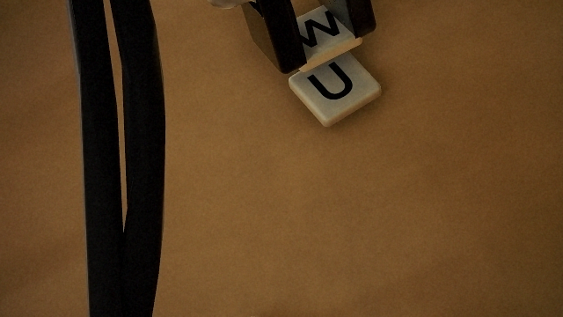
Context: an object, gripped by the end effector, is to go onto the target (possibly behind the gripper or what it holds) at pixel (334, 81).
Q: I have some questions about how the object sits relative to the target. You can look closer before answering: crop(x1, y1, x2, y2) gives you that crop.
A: crop(220, 0, 430, 210)
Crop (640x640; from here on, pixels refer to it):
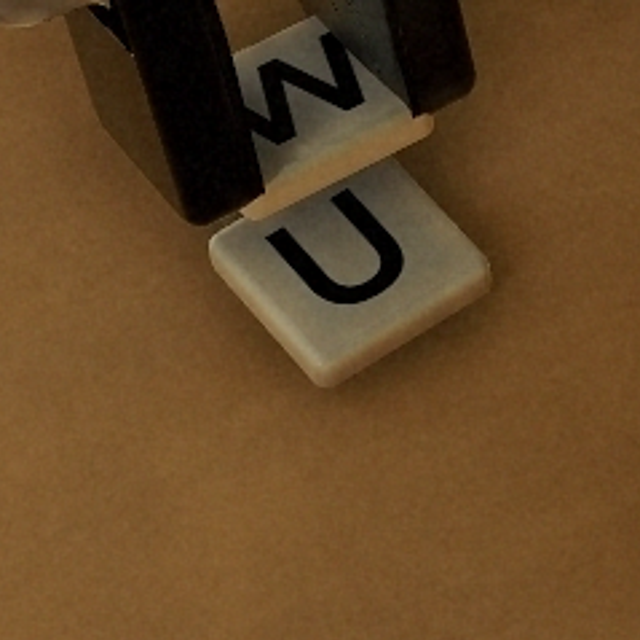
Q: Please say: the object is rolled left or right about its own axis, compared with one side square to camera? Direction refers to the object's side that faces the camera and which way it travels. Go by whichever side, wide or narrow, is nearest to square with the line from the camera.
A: Right
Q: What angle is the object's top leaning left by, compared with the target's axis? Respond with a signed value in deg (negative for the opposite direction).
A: 6
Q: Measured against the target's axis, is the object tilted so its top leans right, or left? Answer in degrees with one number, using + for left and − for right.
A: 6
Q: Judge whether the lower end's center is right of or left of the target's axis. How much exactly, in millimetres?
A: Left, 2 mm
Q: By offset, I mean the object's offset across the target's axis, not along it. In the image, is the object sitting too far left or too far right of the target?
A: Left
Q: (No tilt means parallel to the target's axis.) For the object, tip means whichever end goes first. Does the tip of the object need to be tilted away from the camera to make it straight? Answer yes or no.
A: yes
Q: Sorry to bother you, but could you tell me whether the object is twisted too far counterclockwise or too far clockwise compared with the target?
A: Clockwise
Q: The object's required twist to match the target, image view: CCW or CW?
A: CCW
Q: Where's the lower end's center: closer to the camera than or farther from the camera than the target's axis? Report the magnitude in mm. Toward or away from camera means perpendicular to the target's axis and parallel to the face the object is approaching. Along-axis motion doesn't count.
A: Farther, 8 mm
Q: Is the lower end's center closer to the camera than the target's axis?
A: No
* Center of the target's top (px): (347, 249)
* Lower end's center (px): (300, 130)
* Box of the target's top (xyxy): [200, 131, 497, 371]
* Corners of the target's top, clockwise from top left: (200, 235), (375, 131), (497, 263), (318, 371)
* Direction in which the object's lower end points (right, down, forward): [0.24, 0.72, 0.65]
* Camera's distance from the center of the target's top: 39.0 cm
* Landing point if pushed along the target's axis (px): (308, 181)
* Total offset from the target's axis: 9 mm
